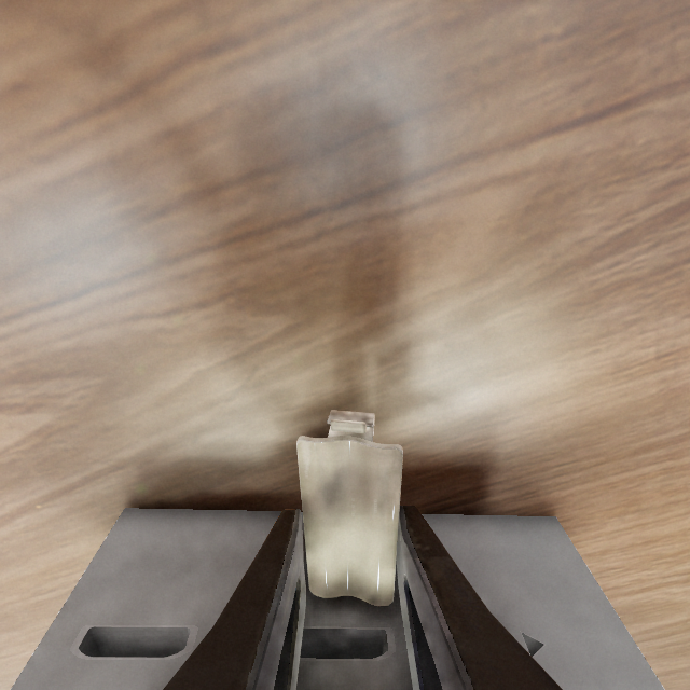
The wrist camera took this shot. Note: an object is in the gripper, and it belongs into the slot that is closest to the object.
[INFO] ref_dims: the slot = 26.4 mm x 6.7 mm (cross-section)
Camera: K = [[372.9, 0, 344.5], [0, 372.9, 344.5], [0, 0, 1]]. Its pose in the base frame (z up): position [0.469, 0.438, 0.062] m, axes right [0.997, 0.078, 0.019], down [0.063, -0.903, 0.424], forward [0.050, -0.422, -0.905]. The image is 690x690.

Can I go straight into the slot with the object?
No. Swing the object's back end 4° to the right, pivoting on its leading end. Twist it 10° anticlockwise, as seen from its back end. Shift the object 2.7 mm to the left and 9.9 mm nearer to the camera. Then slide it straight in.
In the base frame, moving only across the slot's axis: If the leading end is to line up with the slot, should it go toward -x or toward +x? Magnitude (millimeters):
-x, 3.7 mm
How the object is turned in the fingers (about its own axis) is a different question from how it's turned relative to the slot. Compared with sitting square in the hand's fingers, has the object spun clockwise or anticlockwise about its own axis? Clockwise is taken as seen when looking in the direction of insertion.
Clockwise
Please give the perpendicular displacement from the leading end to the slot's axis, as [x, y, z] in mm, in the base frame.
[-3.7, -0.1, 9.5]
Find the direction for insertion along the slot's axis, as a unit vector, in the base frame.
[0.03, -1.00, 0.00]
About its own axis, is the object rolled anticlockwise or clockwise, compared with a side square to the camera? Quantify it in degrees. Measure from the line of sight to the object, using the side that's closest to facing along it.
Clockwise, 9°
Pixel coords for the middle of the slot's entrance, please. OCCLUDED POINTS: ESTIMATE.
(337, 643)
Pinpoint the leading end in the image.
(351, 599)
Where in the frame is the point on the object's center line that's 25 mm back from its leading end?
(350, 538)
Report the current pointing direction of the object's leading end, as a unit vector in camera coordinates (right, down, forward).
[0.01, 0.90, 0.43]
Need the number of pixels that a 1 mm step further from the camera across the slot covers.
4.4
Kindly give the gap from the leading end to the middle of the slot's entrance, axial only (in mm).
2.6 mm
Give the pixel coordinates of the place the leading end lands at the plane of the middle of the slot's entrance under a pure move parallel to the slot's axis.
(350, 604)
